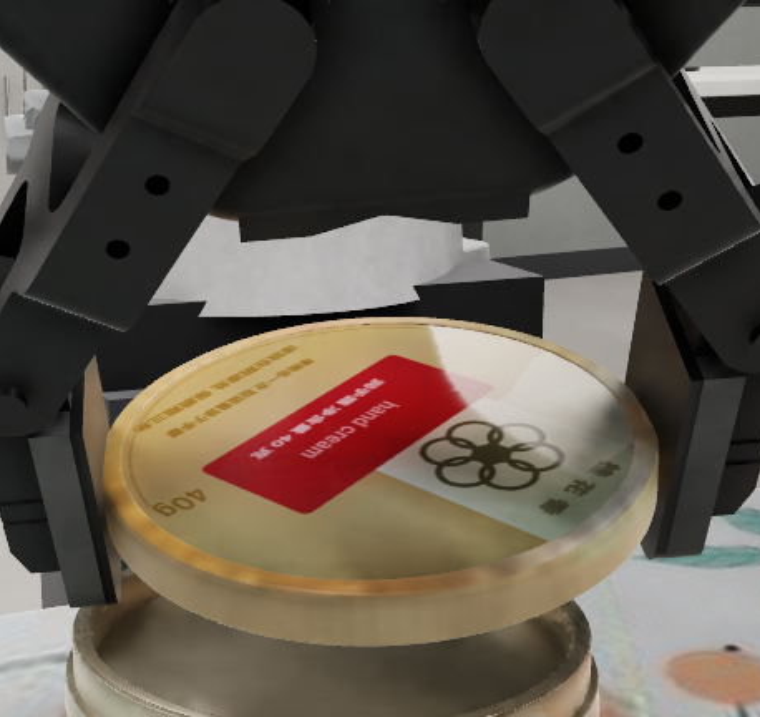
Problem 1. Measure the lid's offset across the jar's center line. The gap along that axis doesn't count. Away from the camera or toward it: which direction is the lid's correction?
Toward the camera.

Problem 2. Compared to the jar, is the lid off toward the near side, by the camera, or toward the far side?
Toward the far side, 1.3 mm.

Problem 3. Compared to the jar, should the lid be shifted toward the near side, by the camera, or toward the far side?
Toward the near side, 1.3 mm.

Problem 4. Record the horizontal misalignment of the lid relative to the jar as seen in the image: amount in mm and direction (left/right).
6.3 mm right

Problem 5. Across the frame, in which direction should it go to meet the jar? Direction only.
left

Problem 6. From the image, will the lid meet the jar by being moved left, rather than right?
Yes

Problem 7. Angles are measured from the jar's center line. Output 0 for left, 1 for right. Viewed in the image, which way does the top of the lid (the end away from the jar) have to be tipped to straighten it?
1

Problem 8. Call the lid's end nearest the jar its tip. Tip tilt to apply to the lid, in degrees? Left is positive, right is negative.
+3°

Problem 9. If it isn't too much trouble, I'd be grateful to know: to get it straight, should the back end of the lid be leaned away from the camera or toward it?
Away
